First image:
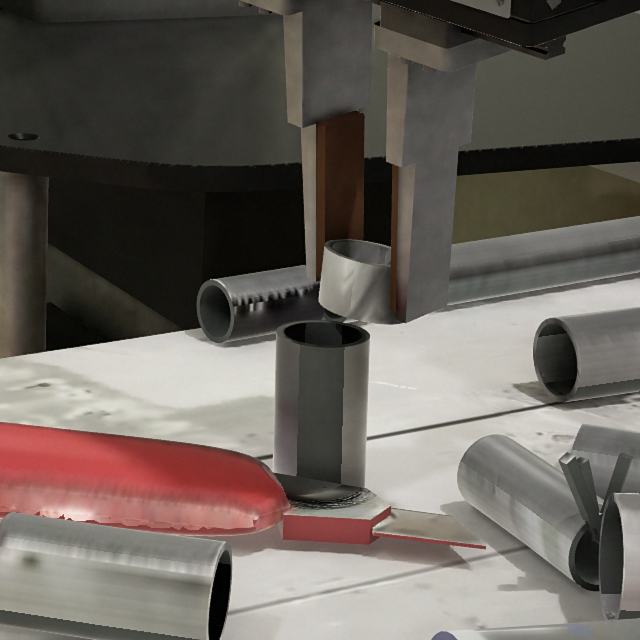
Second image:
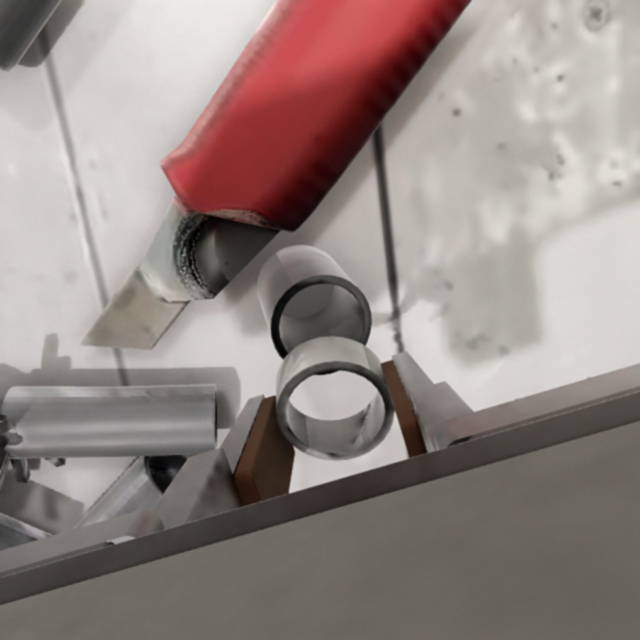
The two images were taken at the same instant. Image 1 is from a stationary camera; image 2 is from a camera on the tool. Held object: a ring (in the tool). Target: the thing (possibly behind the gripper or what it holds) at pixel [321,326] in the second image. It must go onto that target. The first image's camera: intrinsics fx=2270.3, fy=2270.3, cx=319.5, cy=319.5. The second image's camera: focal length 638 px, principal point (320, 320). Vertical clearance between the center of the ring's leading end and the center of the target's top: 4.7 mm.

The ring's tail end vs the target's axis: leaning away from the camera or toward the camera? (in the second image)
Away
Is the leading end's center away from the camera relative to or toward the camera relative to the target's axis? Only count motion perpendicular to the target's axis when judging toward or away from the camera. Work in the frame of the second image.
Away
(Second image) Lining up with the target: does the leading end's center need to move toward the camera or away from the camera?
Toward
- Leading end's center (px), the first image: (363, 310)
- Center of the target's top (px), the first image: (323, 333)
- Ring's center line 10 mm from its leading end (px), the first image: (368, 276)
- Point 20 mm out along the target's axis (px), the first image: (326, 262)
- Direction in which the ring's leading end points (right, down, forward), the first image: [-0.14, 0.94, 0.30]
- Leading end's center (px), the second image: (331, 382)
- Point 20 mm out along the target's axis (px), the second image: (331, 352)
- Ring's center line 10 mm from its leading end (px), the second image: (334, 401)
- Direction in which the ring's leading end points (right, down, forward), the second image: [-0.05, -0.35, 0.94]
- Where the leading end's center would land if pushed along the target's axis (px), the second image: (328, 375)
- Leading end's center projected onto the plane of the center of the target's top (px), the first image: (362, 327)
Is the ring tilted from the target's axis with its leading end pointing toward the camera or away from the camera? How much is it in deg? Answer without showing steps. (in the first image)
1 degree away
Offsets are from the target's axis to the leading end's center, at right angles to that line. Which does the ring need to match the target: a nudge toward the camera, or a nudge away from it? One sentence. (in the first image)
It needs a nudge toward the camera.
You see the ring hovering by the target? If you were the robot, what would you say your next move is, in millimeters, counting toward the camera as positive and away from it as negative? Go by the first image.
+7.6 mm
